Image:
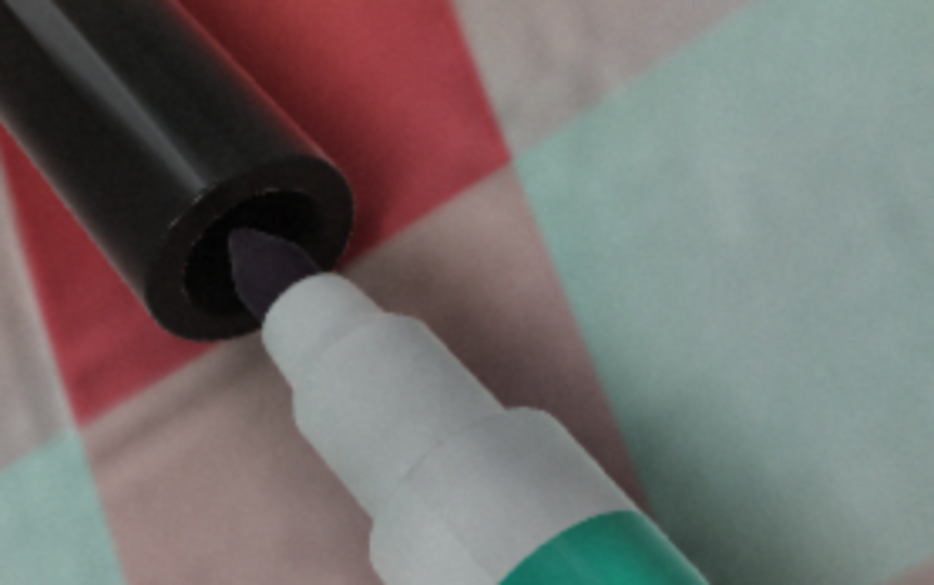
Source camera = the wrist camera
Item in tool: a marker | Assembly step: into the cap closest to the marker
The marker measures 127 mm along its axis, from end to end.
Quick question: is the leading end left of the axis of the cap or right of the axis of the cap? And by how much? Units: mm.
Left, 0.1 mm
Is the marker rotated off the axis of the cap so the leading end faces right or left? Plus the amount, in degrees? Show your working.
Leading end at [237, 235]
30 mm back along its center line: [500, 533]
If it were straight, that would be at [494, 534]
The difference has a component of 5.0 px right
At about 16.23 px/mm, that's 5.0 / 16.23 = 0.3 mm
Its tail end leans asin(0.3 / 30) = 1° that way, so its leading end points left
Final answer: Left, 1 deg
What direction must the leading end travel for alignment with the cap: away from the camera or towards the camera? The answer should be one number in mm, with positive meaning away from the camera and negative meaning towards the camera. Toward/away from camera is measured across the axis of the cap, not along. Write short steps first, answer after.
Leading end at [237, 235], cap at [255, 253]
Gap along the axis ≈ 1.9 mm
Pushed straight in, it lands at [222, 217]
Its miss has a component of 49.2 px towards the camera
Scale that way ≈ 9.2 px/mm
Offset = 49.2 / 9.2 = 5.3 mm
Final answer: 5.3
